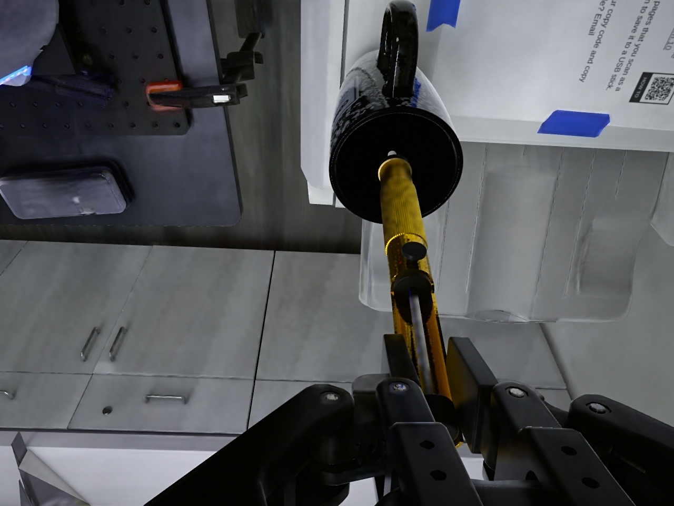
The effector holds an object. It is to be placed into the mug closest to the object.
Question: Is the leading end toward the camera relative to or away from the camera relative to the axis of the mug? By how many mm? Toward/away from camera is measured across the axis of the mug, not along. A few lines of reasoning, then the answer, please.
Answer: Leading end at (392, 154), mug at (395, 172)
Gap along the axis ≈ 2.0 mm
Pushed straight in, it lands at (391, 152)
Its miss has a component of 19.6 px toward the camera
Scale that way ≈ 1.37 px/mm
Offset = 19.6 / 1.37 = 14.3 mm
So: 14.3 mm toward
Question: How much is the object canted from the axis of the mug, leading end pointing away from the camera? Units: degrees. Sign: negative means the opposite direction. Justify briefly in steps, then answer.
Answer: Leading end at (392, 154)
50 mm back along its center line: (398, 197)
If it were straight, that would be at (399, 198)
The difference has a component of 1.4 px toward the camera
At about 1.52 px/mm, that's 1.4 / 1.52 = 0.9 mm
Its tail end leans asin(0.9 / 50) = 1° that way, so its leading end points away from the camera
So: 1
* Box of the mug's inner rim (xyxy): [334, 113, 458, 221]
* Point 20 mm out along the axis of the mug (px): (398, 188)
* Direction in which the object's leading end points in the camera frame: [0.02, -0.63, 0.78]
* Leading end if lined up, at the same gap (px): (395, 173)
